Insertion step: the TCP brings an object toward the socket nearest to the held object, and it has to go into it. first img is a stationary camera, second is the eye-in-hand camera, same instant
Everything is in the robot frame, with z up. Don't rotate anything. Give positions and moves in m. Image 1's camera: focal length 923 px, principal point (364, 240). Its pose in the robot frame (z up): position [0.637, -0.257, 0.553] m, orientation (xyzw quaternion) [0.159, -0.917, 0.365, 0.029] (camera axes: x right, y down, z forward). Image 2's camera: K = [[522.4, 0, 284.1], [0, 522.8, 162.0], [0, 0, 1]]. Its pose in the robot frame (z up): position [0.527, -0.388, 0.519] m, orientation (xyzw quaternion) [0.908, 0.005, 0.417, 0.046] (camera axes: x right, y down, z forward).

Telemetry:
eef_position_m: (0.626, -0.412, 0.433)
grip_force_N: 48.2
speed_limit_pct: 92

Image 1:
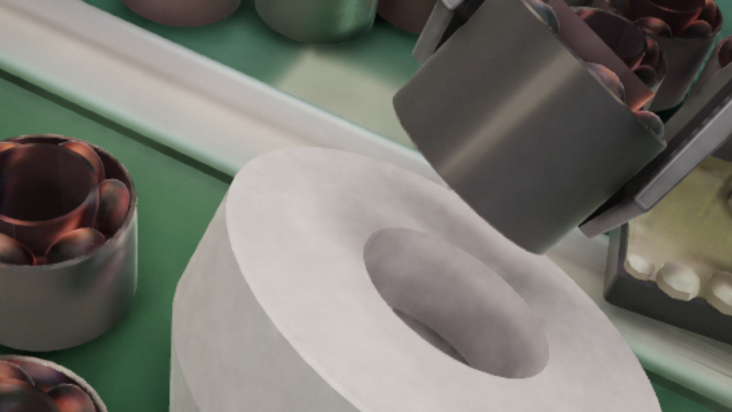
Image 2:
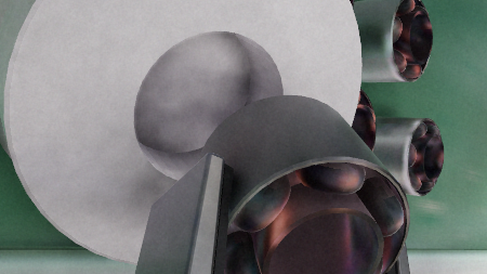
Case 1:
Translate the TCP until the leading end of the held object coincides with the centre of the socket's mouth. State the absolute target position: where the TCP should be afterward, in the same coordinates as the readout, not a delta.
(0.620, -0.397, 0.413)
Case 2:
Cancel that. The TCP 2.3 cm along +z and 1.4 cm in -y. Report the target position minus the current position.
(0.000, -0.014, 0.023)
